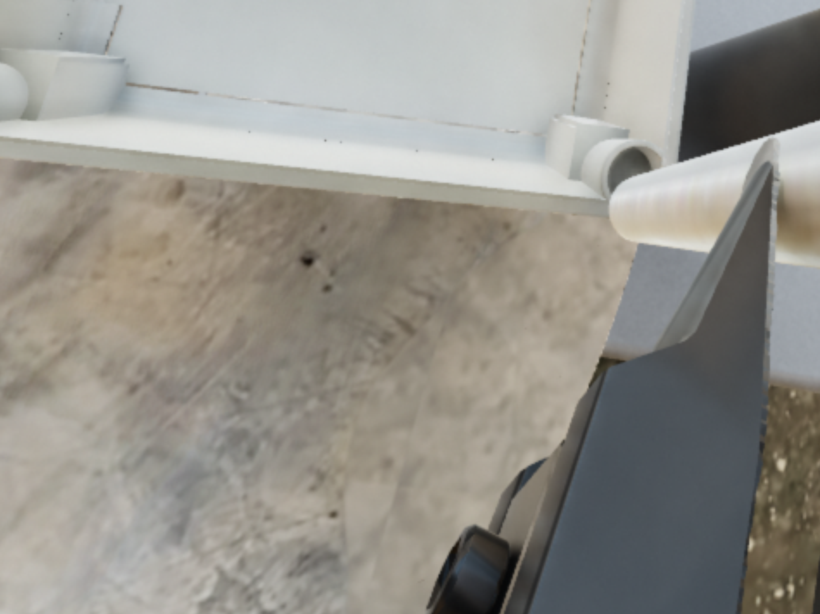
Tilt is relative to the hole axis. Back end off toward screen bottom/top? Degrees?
Toward screen top, 5°

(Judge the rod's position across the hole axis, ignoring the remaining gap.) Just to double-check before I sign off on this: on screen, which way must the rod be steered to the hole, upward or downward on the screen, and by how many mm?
Upward, 6.2 mm

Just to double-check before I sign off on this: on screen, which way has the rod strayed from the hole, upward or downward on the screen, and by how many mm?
Downward, 6.2 mm

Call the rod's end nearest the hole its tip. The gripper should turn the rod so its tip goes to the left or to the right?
So the tip goes to the left.

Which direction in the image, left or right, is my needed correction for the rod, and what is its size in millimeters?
Right, 2.2 mm

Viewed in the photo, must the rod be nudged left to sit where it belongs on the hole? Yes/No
No
